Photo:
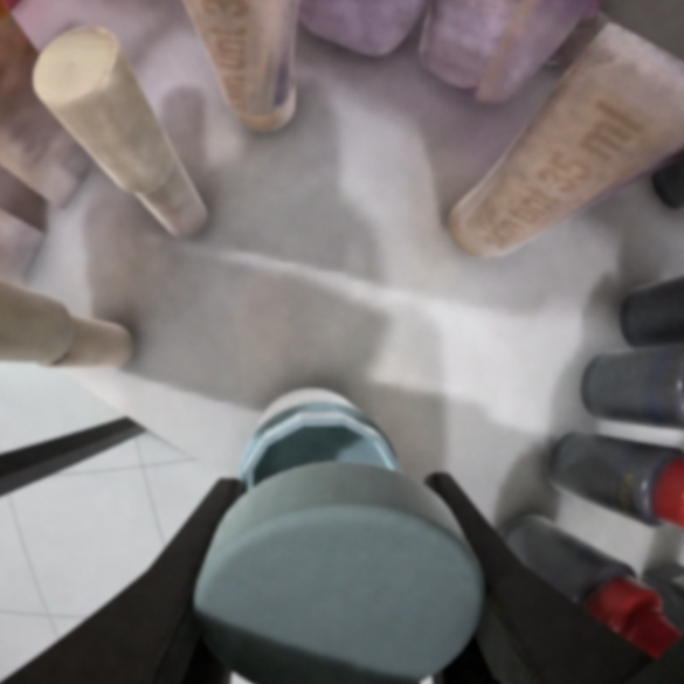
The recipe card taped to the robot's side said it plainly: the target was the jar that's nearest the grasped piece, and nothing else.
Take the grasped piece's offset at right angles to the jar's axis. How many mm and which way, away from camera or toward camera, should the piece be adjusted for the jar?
5.6 mm toward the camera.

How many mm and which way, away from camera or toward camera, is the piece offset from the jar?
5.6 mm away from the camera.
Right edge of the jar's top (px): [403, 477]
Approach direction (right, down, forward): [-0.04, 0.22, 0.98]
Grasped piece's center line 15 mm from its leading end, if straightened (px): [347, 607]
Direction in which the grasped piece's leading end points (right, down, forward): [0.02, 0.02, 1.00]
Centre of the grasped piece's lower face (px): [337, 565]

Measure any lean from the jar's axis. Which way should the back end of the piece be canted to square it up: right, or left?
It should be canted right.
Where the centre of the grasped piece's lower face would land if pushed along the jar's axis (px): [327, 519]

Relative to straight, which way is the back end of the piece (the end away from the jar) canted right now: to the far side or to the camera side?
Far side

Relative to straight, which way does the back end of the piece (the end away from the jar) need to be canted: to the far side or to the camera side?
Camera side
